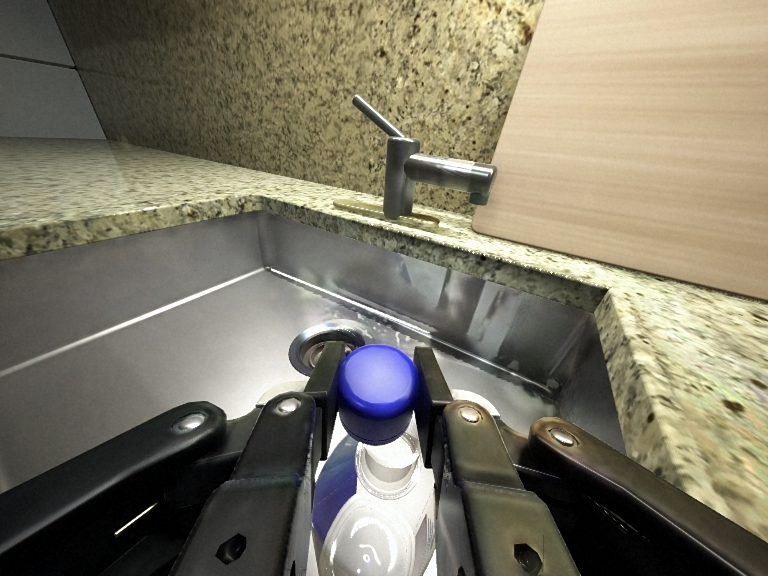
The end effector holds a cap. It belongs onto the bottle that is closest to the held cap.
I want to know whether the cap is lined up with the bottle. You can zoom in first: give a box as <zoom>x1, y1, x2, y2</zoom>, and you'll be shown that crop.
<zoom>270, 350, 420, 500</zoom>
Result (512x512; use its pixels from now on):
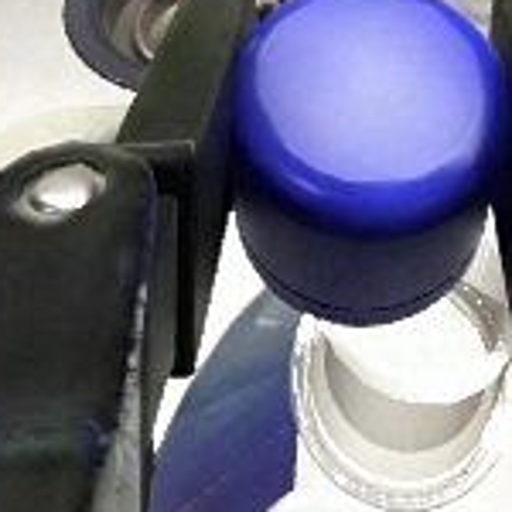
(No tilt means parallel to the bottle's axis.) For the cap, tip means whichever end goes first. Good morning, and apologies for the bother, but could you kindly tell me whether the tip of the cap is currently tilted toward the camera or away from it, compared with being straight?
Away
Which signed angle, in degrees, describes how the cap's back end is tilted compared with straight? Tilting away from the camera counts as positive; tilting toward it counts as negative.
-4°
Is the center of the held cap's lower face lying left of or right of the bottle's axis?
left
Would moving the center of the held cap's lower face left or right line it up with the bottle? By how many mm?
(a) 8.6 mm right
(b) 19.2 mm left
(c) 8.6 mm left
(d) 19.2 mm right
a
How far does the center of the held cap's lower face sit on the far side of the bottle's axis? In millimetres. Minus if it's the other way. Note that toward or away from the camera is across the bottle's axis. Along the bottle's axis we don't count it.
+3.3
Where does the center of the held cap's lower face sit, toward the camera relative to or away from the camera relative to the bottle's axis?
away
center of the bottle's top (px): (419, 285)
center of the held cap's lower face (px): (360, 190)
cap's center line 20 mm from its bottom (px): (370, 88)
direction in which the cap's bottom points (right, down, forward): [-0.07, 0.81, 0.58]
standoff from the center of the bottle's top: 11.9 mm
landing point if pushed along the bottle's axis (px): (355, 247)
